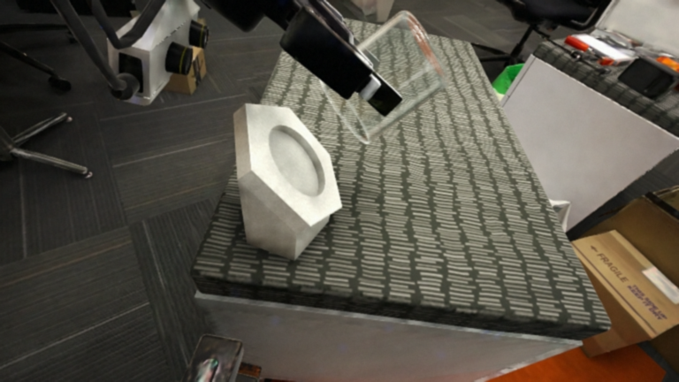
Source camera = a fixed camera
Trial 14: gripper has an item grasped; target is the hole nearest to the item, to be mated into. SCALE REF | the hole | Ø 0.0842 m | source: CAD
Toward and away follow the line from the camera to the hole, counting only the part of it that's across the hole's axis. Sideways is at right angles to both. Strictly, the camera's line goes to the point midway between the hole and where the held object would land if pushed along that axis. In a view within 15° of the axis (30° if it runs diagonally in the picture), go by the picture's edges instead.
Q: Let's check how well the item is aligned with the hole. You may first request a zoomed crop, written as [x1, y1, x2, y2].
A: [130, 0, 440, 310]
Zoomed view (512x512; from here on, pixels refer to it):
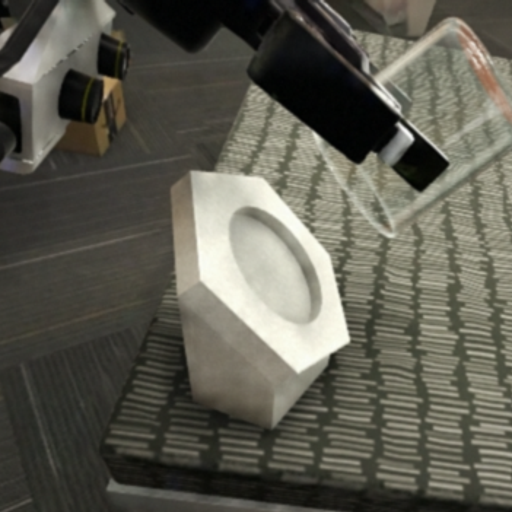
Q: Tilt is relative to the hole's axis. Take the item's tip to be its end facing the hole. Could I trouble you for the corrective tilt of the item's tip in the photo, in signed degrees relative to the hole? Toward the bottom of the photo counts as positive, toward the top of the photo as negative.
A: -3°
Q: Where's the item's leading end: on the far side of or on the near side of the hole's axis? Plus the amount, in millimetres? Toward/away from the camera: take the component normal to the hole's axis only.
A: 10.9 mm to the far side
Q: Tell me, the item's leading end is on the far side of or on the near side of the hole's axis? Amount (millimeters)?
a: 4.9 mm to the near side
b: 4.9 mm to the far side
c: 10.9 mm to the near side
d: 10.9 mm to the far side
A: d
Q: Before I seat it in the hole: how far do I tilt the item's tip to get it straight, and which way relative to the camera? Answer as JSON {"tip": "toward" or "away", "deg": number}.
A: {"tip": "away", "deg": 7}
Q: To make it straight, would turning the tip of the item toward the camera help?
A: No
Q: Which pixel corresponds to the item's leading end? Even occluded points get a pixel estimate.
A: [354, 181]
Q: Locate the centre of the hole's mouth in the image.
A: [279, 264]
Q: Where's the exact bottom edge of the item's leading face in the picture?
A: [392, 237]
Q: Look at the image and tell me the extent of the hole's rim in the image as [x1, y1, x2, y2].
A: [229, 206, 321, 324]
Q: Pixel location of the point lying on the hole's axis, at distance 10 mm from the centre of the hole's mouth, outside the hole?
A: [291, 256]
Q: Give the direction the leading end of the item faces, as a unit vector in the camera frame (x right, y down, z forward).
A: [-0.79, 0.51, 0.33]
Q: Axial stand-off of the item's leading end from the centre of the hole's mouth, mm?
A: 67.5 mm
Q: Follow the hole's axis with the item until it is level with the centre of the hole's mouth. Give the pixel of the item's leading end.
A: [271, 238]
